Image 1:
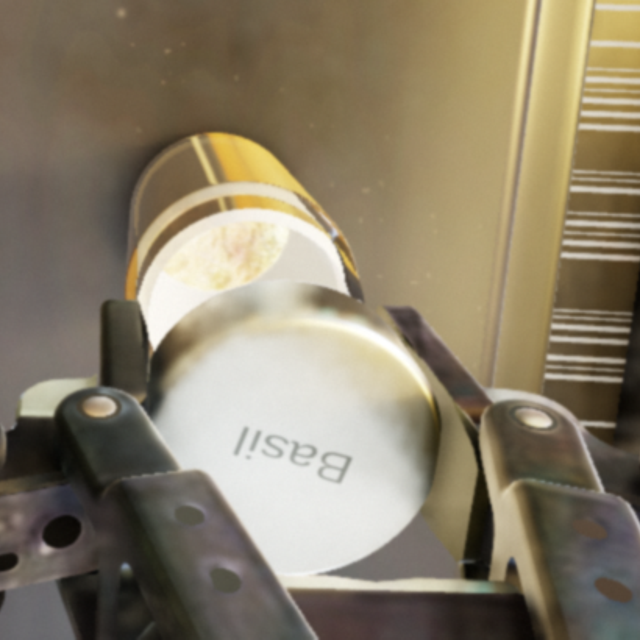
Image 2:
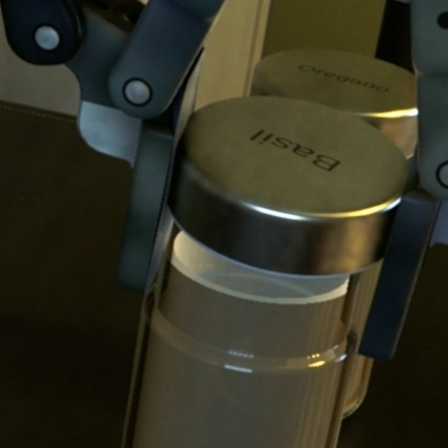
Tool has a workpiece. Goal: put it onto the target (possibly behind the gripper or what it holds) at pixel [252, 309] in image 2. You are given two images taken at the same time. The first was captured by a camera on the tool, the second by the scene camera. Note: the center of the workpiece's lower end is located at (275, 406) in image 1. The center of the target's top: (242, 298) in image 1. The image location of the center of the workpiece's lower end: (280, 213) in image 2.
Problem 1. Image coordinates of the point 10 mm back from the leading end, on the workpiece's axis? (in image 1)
(287, 440)
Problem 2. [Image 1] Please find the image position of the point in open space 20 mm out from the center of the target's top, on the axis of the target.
(254, 335)
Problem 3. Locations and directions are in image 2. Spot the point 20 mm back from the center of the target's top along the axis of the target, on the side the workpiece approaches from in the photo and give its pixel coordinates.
(268, 220)
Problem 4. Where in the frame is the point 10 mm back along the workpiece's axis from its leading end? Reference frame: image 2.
(290, 168)
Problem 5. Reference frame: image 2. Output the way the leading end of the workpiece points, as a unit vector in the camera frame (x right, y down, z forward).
[-0.10, 0.81, 0.58]
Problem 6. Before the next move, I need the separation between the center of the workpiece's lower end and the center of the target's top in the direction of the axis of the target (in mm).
26.2 mm
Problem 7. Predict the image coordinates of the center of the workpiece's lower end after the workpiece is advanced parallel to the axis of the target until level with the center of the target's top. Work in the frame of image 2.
(258, 333)
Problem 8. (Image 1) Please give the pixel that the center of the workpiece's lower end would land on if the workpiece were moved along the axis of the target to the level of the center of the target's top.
(256, 348)
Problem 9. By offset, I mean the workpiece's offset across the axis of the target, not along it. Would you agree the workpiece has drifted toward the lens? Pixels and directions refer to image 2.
Yes
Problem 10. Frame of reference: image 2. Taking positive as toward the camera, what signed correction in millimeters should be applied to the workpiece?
-9.8 mm
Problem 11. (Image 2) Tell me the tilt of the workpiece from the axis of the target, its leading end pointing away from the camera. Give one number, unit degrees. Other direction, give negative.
6
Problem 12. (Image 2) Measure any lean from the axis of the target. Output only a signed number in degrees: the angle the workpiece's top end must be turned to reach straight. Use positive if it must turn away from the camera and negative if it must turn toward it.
6
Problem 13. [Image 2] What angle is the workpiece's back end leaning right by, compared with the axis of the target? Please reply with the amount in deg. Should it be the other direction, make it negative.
2
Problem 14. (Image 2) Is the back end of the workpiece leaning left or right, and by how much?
Right, 2°
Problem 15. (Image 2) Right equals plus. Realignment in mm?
-2.1 mm
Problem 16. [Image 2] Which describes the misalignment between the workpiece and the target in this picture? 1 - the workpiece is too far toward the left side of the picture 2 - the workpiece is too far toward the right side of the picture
2
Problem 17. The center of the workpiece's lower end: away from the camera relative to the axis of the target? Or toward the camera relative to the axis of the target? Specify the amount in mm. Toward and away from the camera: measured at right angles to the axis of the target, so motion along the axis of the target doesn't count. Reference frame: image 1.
Away, 10.0 mm
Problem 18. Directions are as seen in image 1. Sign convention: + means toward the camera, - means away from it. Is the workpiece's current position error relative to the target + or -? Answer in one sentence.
The error is -.
